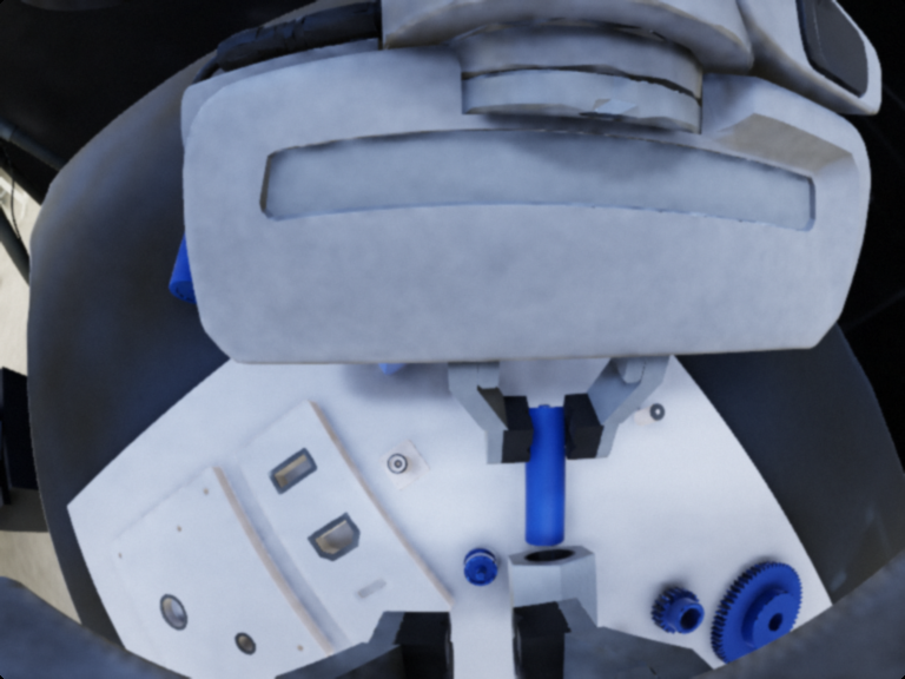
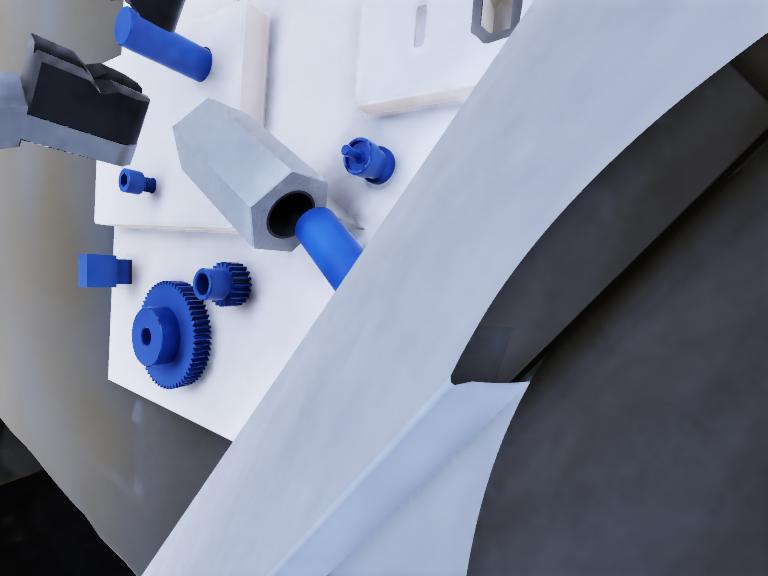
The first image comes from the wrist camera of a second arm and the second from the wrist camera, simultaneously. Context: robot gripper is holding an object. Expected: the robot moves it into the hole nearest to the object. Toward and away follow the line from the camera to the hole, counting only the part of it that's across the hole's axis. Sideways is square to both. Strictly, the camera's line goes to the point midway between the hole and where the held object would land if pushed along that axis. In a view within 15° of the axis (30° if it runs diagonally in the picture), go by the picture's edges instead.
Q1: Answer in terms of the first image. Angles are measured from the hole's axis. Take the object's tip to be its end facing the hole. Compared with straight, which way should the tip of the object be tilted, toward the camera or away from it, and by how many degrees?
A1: Toward the camera, 8°

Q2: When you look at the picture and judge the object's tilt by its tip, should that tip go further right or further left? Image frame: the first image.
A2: The tip should go further right.

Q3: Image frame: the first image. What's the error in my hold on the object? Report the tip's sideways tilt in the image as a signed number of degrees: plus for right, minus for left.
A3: -5°

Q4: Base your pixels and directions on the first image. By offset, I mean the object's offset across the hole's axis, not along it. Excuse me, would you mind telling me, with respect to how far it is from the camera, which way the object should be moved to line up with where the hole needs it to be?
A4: Nearer the camera

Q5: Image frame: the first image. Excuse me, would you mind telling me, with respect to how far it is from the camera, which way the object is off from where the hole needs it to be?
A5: Too far from the camera

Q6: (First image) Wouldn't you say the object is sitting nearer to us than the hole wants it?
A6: No

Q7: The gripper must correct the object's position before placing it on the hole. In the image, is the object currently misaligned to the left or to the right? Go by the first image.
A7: To the left
